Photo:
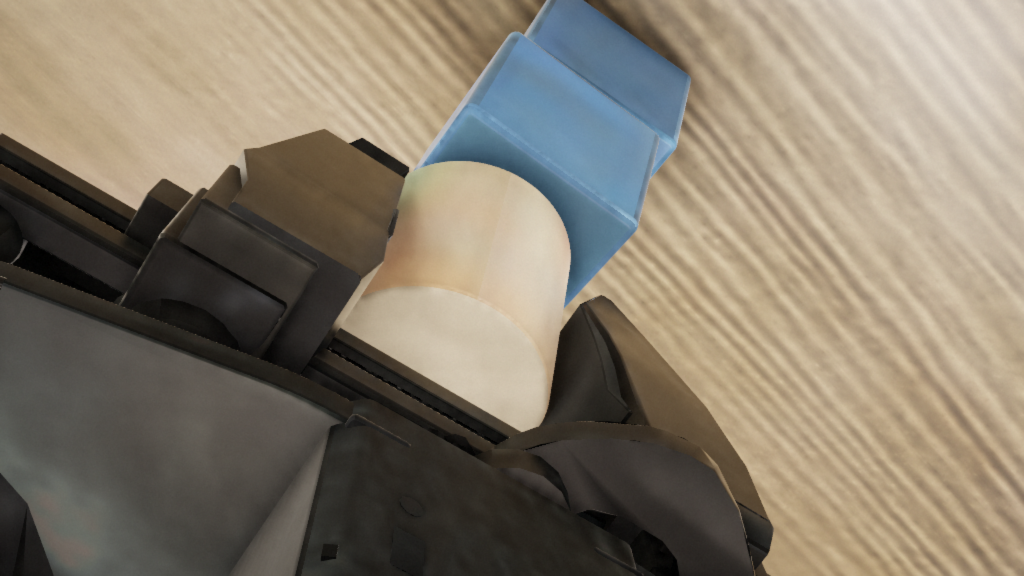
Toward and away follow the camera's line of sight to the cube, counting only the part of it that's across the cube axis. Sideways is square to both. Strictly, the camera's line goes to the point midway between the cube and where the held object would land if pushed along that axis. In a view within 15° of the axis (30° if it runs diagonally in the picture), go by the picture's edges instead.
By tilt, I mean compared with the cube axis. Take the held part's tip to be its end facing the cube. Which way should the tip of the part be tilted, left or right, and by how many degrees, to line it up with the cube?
Right, 5 degrees
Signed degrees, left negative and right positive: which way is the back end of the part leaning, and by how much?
+5°
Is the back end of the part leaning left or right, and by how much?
Right, 5°
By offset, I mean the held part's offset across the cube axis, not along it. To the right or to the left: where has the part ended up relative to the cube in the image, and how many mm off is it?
To the left, 2.9 mm
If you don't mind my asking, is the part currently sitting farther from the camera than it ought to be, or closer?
farther
